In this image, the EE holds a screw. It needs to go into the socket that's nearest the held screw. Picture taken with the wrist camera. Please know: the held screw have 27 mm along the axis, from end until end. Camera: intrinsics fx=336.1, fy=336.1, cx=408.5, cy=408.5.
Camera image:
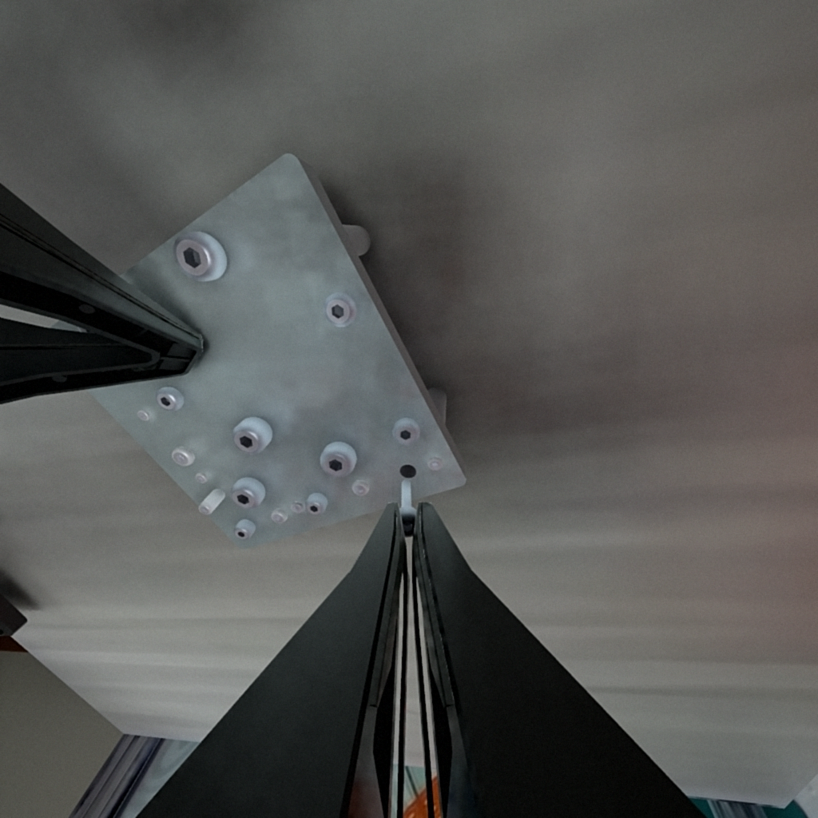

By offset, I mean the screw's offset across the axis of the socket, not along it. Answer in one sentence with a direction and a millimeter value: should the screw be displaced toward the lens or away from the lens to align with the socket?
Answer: It should be displaced 2.8 mm toward the lens.
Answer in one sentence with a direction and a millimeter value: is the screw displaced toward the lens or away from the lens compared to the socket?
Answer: It is displaced 2.8 mm away from the lens.
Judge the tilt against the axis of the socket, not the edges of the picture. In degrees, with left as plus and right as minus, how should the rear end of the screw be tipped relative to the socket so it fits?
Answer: +5.6°
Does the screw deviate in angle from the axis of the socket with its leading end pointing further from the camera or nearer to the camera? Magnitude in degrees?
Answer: Further, 14.4°
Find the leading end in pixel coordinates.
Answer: [406, 482]
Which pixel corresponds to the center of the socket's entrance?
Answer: [408, 471]
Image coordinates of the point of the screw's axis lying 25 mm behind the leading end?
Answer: [406, 522]
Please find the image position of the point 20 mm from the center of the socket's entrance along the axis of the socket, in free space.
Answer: [400, 510]
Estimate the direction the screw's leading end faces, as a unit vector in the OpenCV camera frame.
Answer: [-0.02, -0.25, 0.97]
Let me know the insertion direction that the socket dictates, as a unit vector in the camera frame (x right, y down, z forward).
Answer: [0.12, -0.46, 0.88]
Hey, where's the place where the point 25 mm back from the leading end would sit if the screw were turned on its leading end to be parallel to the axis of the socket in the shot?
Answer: [395, 537]
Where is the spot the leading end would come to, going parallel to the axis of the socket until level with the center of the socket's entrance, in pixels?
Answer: [407, 477]
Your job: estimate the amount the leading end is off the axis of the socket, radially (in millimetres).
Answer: 2.8 mm
